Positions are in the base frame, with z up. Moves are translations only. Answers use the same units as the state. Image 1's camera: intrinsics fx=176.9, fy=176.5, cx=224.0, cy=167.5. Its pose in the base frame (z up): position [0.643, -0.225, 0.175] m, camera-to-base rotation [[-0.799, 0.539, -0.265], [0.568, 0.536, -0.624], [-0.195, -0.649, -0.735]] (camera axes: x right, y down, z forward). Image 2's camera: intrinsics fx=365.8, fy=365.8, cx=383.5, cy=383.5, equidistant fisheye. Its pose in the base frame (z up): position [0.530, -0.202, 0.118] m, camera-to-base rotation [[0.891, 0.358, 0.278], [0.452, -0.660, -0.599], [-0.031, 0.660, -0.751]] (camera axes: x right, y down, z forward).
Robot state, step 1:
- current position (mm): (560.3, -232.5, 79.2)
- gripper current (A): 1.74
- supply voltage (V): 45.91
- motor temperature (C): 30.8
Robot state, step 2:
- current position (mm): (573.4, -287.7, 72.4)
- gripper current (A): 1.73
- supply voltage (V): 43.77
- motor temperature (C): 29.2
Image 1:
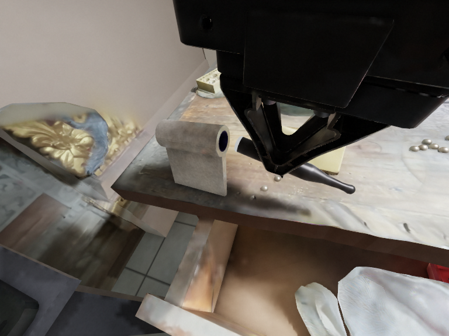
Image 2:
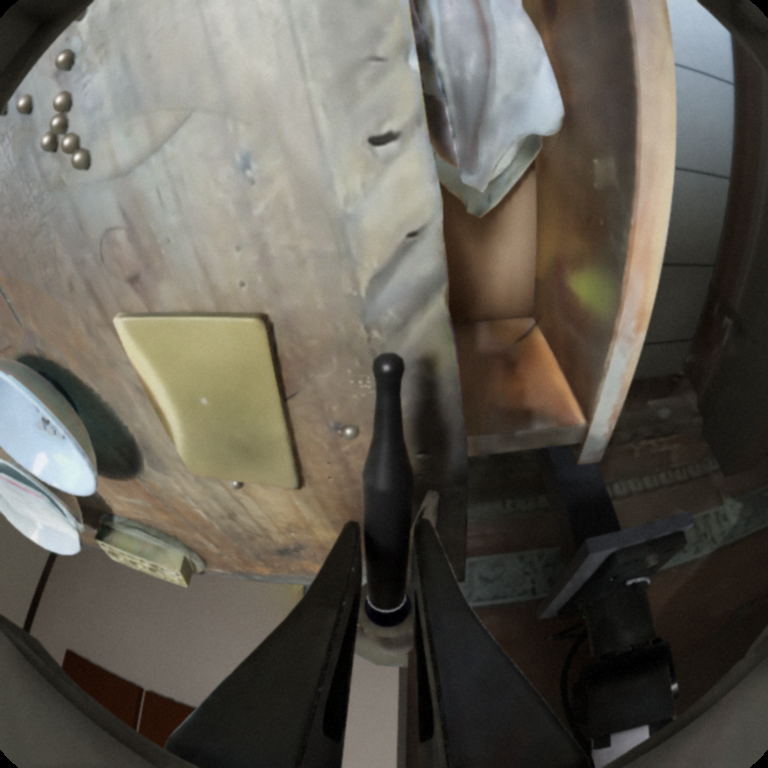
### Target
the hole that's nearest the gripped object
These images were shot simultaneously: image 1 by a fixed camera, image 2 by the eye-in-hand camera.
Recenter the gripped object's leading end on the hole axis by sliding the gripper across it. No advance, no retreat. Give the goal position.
(573.2, -287.8, 71.8)
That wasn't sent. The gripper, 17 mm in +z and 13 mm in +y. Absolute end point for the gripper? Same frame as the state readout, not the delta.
(573.4, -274.7, 89.4)
